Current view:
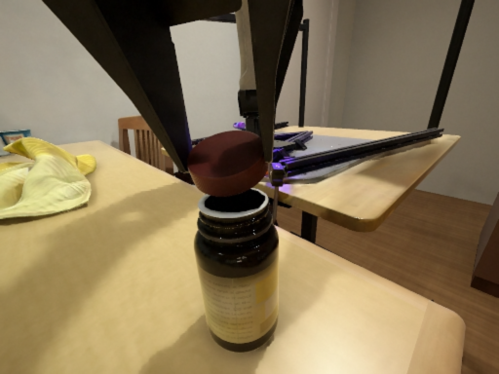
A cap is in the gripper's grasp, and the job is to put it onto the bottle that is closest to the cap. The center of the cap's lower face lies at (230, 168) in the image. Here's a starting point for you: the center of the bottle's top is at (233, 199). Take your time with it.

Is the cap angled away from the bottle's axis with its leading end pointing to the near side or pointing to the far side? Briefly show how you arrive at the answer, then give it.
If it were straight, the cap would be seen about 73° from end-on
It's seen about 52° from end-on
Its tail end leans 73 - 52 = 21° to the near side, so its leading end points to the far side
Answer: Far side
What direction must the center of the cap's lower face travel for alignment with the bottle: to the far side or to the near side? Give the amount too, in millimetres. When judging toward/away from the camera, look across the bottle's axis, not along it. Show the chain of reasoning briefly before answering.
Leading end at (230, 168), bottle at (233, 199)
Gap along the axis ≈ 13.7 mm
Pushed straight on, it lands at (232, 192)
Its miss has a component of 7.1 px to the far side
Scale that way ≈ 0.75 px/mm
Offset = 7.1 / 0.75 = 9.5 mm
Answer: 9.5 mm to the near side
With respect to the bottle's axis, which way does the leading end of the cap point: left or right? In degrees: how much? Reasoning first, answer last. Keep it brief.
Leading end at (230, 168)
10 mm back along its center line: (225, 153)
If it were straight, that would be at (228, 150)
The difference has a component of 3.3 px left
At about 1.97 px/mm, that's 3.3 / 1.97 = 1.7 mm
Its tail end leans asin(1.7 / 10) = 10° that way, so its leading end points right
Answer: 10° right
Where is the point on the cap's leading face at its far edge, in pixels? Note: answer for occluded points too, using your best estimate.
(226, 148)
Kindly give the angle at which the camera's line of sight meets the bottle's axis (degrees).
65
